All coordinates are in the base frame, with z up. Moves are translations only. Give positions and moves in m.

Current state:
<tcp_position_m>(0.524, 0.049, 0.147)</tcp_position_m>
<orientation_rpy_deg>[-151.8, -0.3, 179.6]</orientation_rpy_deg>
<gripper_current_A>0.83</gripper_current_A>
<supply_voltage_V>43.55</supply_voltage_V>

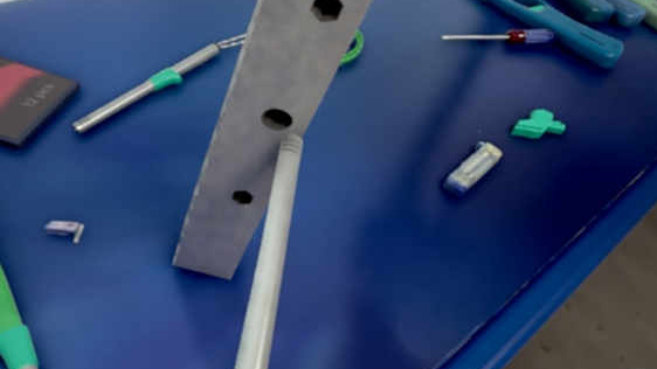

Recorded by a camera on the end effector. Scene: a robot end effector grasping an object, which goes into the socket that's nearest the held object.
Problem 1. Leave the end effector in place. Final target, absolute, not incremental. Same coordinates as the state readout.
(0.524, 0.049, 0.147)
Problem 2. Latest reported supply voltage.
43.55 V
